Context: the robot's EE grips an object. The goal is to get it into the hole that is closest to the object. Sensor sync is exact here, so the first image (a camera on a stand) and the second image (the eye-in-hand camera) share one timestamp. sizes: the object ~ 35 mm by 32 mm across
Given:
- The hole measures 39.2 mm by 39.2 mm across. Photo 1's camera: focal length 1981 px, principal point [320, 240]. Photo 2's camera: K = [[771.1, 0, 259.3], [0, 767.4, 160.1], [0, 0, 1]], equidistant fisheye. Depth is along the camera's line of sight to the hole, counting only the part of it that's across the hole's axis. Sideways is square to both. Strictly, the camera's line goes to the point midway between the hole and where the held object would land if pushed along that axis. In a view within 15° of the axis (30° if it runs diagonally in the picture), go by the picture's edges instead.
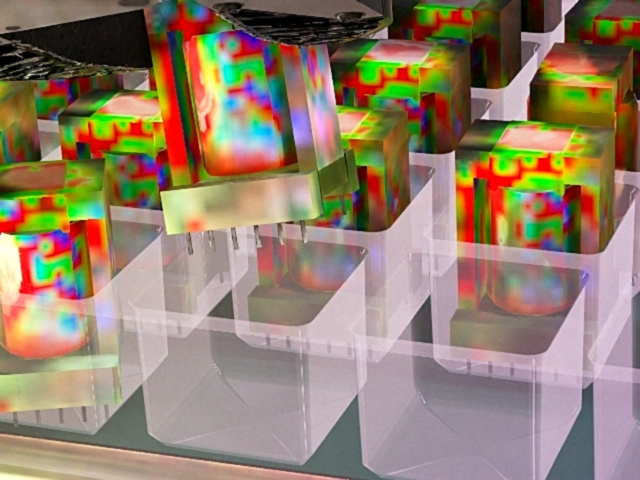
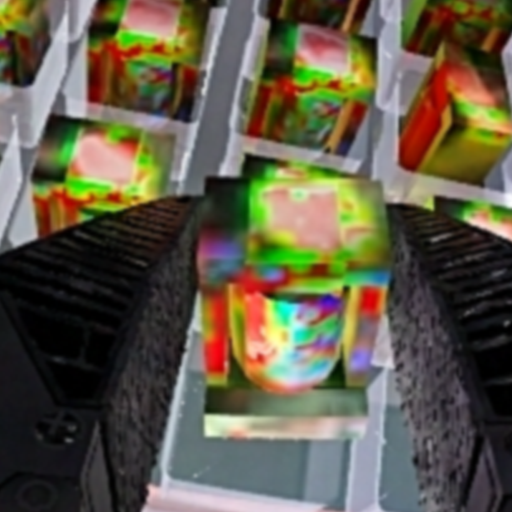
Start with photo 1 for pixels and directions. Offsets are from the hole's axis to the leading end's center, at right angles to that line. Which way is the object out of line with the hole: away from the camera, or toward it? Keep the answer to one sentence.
It is out of line away from the camera.

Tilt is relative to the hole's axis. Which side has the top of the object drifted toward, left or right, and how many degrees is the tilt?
Left, 5°

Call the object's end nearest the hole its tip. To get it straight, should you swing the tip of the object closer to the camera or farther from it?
farther

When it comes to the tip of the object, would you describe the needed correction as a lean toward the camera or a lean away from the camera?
Away

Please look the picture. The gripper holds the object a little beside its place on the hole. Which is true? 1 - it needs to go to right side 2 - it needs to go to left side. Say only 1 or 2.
2

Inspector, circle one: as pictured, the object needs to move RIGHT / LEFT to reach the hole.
Left
